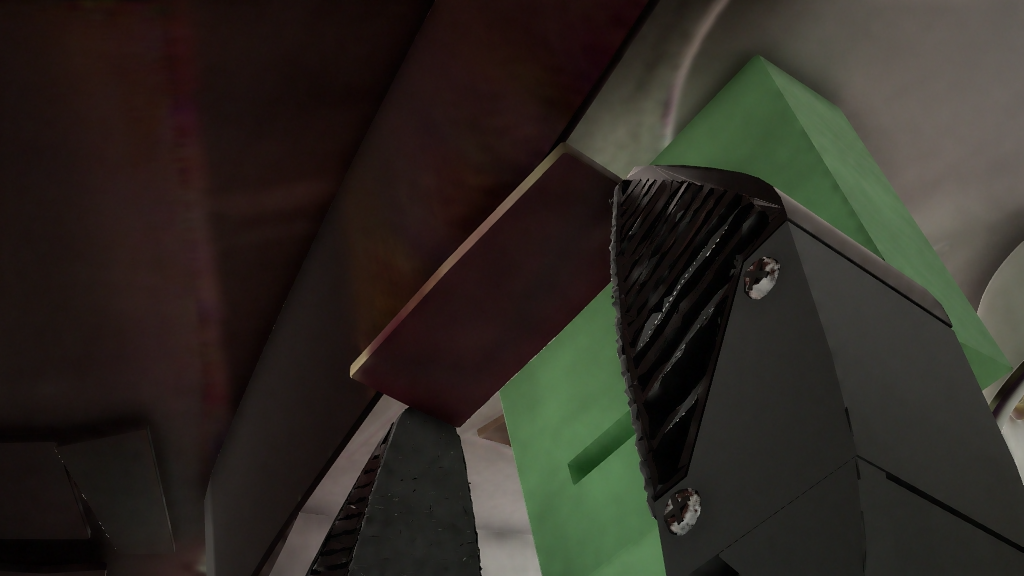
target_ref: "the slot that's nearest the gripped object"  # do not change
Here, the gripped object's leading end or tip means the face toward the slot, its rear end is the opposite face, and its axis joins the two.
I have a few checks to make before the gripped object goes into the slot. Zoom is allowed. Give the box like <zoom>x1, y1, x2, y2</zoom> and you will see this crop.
<zoom>360, 26, 910, 576</zoom>
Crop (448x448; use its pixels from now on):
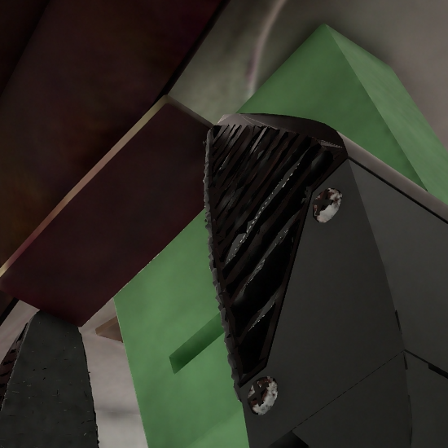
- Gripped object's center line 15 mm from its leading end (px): (104, 217)

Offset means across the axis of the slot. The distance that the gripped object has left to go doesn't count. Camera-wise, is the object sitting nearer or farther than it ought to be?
farther
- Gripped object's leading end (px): (161, 249)
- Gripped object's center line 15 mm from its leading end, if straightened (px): (105, 227)

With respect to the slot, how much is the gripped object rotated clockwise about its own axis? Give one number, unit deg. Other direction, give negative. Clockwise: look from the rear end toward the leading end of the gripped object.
+1

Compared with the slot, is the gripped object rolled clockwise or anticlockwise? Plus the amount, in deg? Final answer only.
1° clockwise
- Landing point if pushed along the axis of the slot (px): (254, 283)

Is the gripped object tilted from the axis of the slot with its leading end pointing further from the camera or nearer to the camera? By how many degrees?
7° nearer

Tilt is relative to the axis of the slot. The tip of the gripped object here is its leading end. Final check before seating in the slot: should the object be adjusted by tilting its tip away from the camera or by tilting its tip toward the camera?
It should be adjusted by tilting its tip 7° away from the camera.
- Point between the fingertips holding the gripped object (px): (136, 217)
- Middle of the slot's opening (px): (257, 291)
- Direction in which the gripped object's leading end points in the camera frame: [0.79, 0.44, 0.43]
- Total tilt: 10°
